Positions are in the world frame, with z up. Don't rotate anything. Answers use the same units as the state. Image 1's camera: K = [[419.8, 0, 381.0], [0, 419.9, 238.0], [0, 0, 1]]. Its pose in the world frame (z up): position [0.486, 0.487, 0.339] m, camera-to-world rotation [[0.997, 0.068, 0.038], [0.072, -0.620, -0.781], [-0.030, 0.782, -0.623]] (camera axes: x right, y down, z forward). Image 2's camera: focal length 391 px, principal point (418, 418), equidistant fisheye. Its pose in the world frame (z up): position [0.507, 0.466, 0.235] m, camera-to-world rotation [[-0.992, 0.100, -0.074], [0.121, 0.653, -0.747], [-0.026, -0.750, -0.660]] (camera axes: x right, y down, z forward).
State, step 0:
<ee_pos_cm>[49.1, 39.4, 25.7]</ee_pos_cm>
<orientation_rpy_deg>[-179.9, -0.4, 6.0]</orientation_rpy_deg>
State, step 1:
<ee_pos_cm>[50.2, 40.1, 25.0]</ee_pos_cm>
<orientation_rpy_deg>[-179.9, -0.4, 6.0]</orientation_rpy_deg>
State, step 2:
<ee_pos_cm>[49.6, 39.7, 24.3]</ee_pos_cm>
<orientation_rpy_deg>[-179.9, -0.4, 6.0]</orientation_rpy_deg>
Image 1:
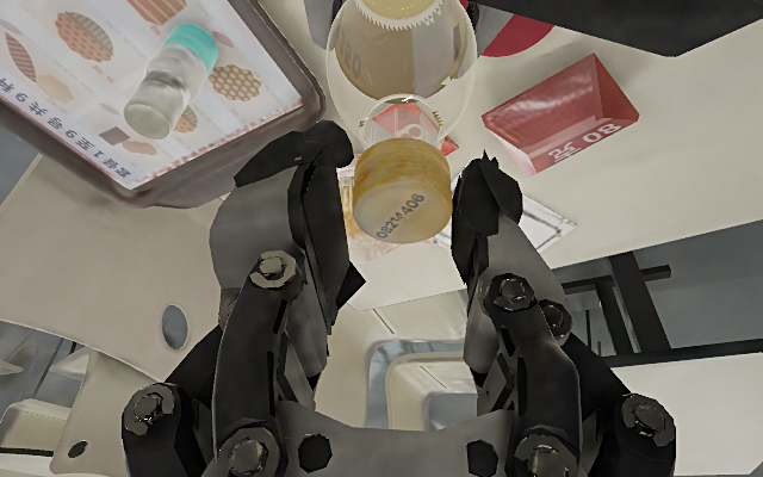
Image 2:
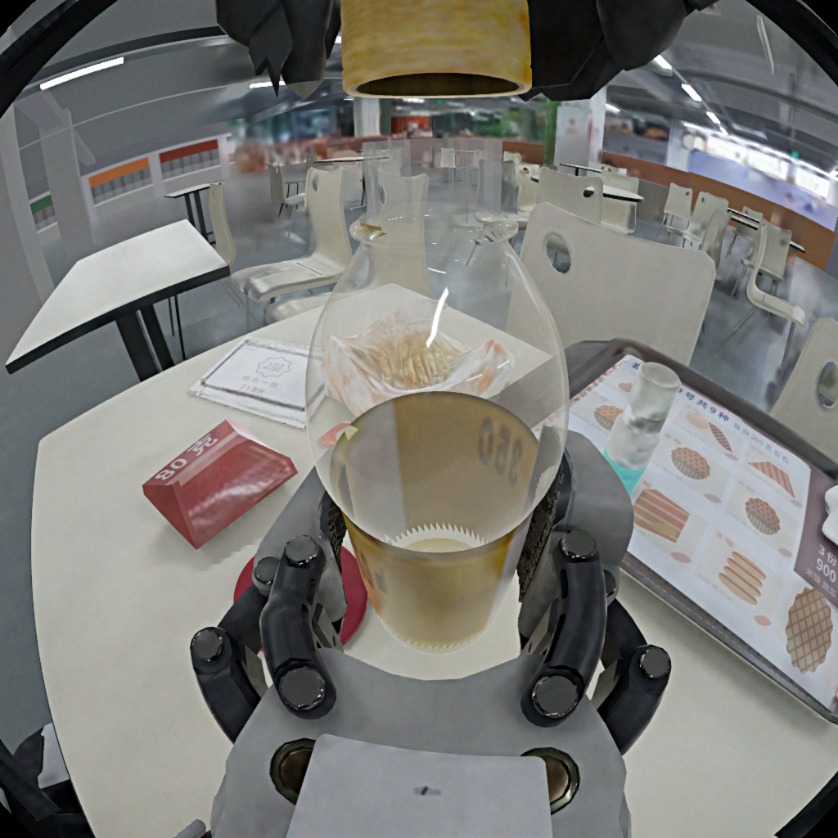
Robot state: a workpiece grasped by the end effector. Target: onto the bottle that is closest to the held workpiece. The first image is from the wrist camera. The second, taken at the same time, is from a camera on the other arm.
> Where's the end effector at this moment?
[49.6, 39.7, 24.3]
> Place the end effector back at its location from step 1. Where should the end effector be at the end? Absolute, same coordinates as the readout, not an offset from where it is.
[50.2, 40.1, 25.0]
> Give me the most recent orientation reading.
[-179.9, -0.4, 6.0]
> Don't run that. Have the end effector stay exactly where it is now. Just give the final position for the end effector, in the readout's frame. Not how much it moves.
[49.6, 39.7, 24.3]
